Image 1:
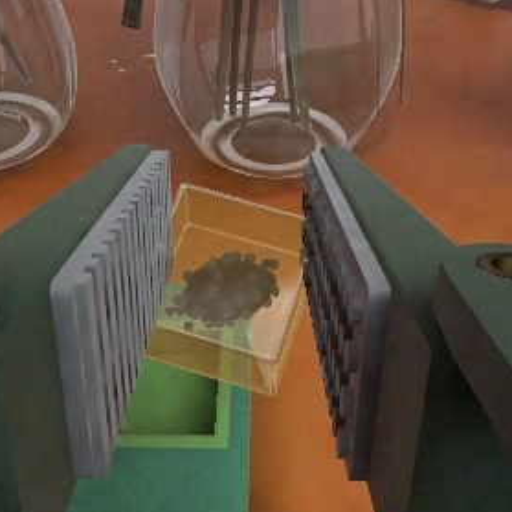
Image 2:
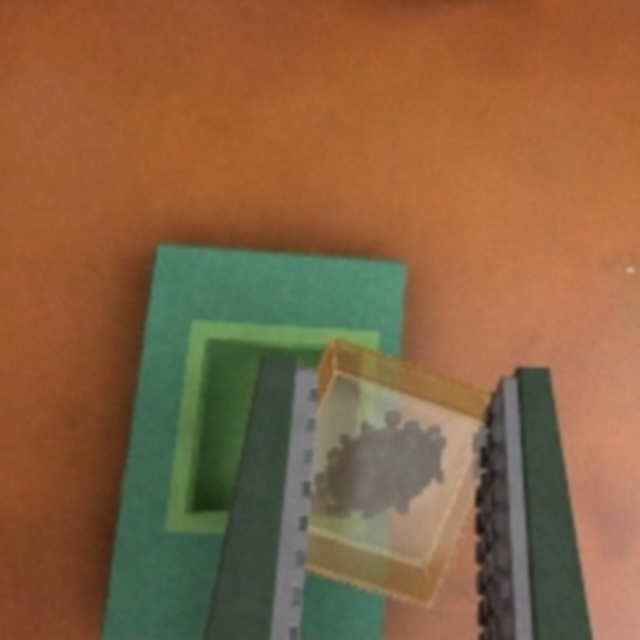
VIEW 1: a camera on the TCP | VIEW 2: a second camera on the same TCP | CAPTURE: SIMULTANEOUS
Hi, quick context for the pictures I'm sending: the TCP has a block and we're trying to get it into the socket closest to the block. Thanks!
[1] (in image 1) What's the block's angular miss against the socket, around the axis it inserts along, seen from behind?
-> 17 degrees clockwise
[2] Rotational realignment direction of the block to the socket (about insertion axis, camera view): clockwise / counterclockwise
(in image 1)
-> counterclockwise
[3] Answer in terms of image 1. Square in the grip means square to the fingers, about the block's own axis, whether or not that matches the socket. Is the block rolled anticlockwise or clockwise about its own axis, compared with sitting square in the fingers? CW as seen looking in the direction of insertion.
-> Clockwise
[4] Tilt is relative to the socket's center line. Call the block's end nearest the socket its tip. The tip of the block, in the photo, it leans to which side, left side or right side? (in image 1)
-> right
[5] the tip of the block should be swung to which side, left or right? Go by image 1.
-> left
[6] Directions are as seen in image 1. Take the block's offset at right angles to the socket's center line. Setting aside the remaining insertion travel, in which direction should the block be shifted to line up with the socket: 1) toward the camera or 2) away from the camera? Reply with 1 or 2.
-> 2
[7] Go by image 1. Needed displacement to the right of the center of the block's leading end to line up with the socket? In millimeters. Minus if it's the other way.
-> -17.3
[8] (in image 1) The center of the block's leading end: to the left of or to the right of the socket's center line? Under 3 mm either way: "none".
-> Right
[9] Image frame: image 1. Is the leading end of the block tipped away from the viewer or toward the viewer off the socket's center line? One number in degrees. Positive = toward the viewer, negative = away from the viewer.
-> -20
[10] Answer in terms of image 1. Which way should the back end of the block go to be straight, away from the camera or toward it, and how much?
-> Away from the camera, 20 degrees.
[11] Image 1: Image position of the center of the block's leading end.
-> (228, 305)
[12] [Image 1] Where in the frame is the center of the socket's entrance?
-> (154, 378)
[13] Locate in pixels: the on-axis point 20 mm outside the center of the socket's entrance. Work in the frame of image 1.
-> (144, 318)
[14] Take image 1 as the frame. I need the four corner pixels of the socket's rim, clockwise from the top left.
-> (102, 328), (221, 330), (214, 435), (77, 433)
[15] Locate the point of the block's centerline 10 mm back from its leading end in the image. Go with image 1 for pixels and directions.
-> (226, 281)
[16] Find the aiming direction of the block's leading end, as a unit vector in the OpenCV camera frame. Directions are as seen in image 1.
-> [-0.01, 0.38, 0.92]
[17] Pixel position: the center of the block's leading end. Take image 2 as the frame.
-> (379, 453)
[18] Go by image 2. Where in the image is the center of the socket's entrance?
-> (277, 426)
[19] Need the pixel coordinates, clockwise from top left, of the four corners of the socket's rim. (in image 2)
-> (205, 337), (363, 346), (350, 518), (184, 513)
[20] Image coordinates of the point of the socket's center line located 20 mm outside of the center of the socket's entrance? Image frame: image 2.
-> (271, 423)
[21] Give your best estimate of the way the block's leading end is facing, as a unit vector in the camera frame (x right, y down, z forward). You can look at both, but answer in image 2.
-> [-0.16, -0.08, 0.98]
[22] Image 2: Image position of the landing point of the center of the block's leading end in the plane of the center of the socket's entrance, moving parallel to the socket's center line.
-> (371, 453)
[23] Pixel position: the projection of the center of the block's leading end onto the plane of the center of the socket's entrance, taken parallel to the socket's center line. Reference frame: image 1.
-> (230, 393)
